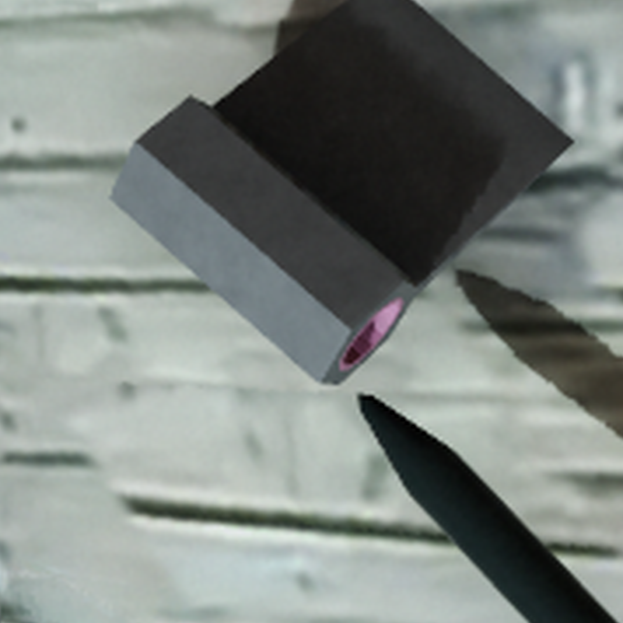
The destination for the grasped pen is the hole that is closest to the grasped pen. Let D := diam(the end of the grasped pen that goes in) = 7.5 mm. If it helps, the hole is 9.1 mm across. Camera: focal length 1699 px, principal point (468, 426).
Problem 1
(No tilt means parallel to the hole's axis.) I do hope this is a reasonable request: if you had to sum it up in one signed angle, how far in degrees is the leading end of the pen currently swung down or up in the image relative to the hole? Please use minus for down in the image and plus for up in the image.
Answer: +5°

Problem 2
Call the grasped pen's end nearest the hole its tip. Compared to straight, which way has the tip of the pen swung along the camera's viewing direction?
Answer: Away from the camera

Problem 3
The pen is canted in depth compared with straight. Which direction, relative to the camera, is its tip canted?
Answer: Away from the camera

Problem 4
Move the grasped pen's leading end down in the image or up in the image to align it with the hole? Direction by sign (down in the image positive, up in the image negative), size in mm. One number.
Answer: -6

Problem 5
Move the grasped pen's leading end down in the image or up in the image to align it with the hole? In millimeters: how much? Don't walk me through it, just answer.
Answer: Up, 6 mm

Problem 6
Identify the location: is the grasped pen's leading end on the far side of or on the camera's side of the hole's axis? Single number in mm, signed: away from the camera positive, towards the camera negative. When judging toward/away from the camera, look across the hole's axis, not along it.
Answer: 9

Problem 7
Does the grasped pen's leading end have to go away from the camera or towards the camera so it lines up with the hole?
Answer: Towards
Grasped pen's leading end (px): (356, 391)
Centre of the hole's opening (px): (371, 334)
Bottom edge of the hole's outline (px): (344, 365)
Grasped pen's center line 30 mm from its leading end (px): (524, 570)
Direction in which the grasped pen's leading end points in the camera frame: [-0.66, -0.69, 0.31]
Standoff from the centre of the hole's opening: 1 mm
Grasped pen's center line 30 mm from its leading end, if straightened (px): (544, 558)
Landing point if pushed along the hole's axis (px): (348, 385)
